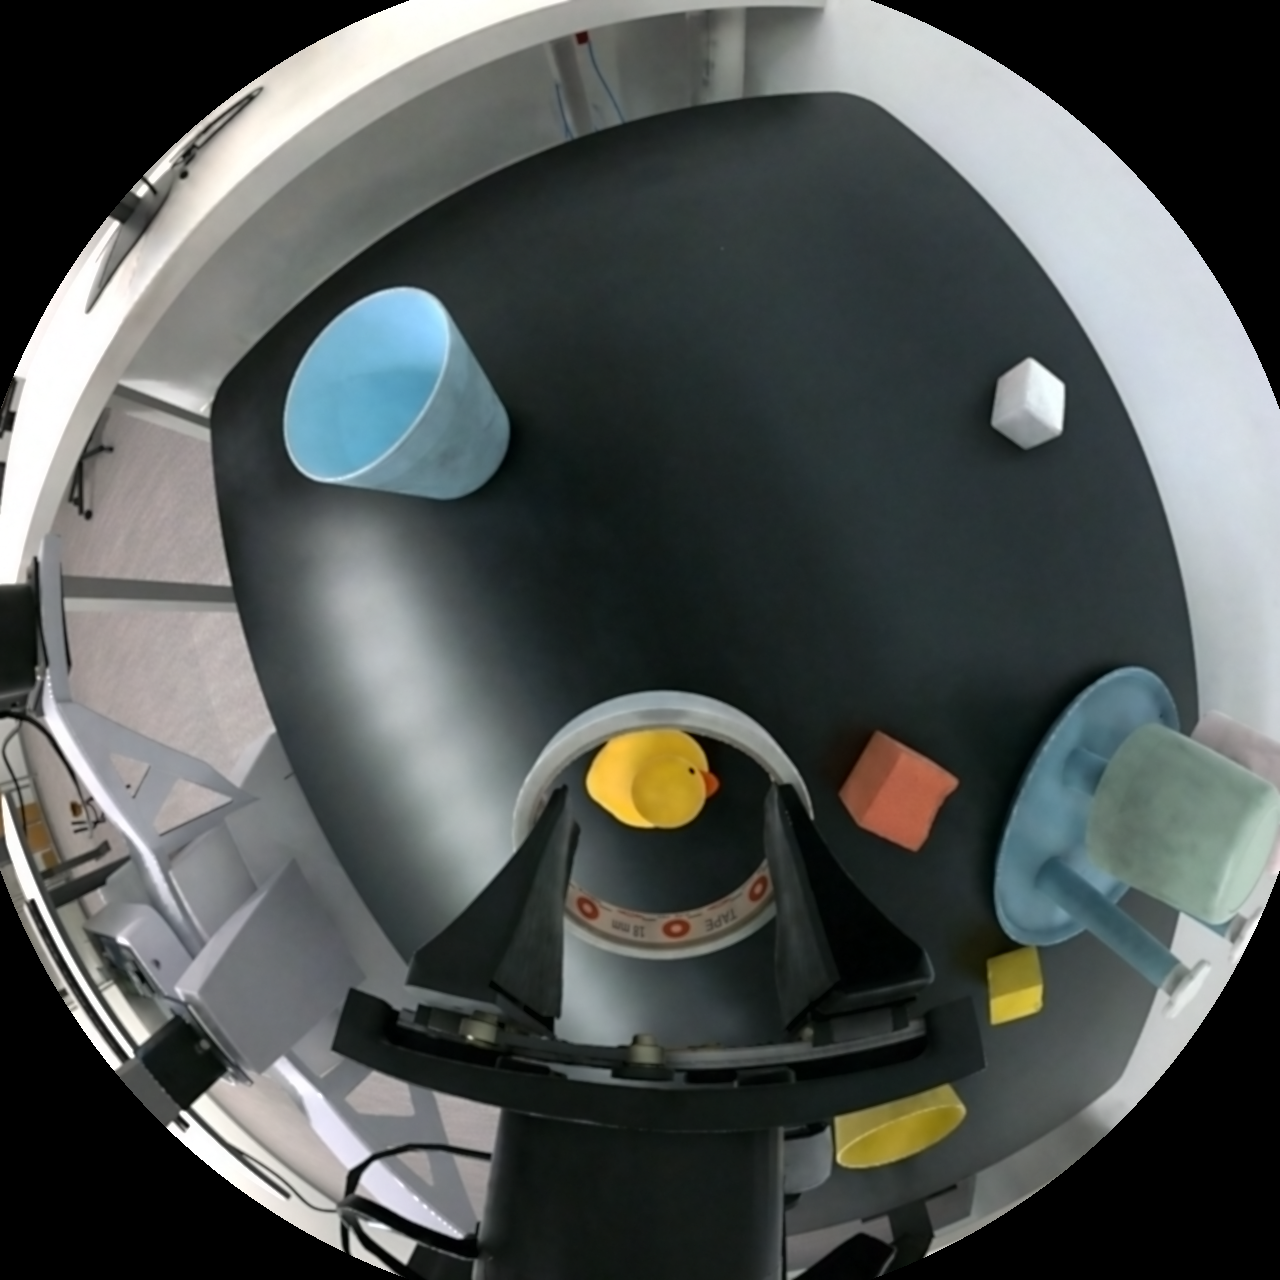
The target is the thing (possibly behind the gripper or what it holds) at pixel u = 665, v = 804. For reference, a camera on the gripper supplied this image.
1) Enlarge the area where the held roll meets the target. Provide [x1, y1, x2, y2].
[480, 620, 900, 1040]
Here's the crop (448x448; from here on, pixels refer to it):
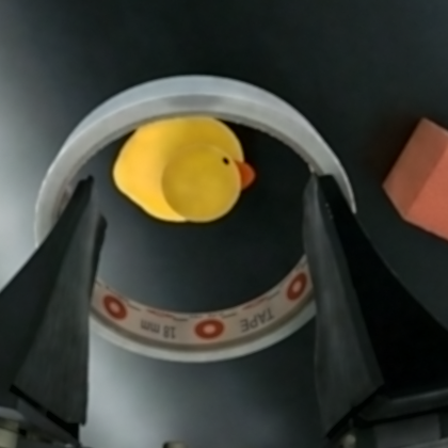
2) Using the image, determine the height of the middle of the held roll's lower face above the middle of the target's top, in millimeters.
17.5 mm
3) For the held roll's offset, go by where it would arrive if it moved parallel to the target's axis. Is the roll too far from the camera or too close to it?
Too close to the camera, by 0.6 mm.
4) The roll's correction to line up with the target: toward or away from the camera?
Away
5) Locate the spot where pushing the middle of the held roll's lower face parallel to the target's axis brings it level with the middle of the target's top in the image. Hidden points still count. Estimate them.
(197, 195)
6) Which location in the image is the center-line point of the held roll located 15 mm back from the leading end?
(196, 244)
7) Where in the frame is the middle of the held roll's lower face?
(194, 218)
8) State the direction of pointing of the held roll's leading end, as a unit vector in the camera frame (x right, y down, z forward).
[0.02, -0.12, 0.99]
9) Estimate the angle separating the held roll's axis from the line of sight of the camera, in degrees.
29 degrees
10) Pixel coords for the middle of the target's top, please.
(197, 197)
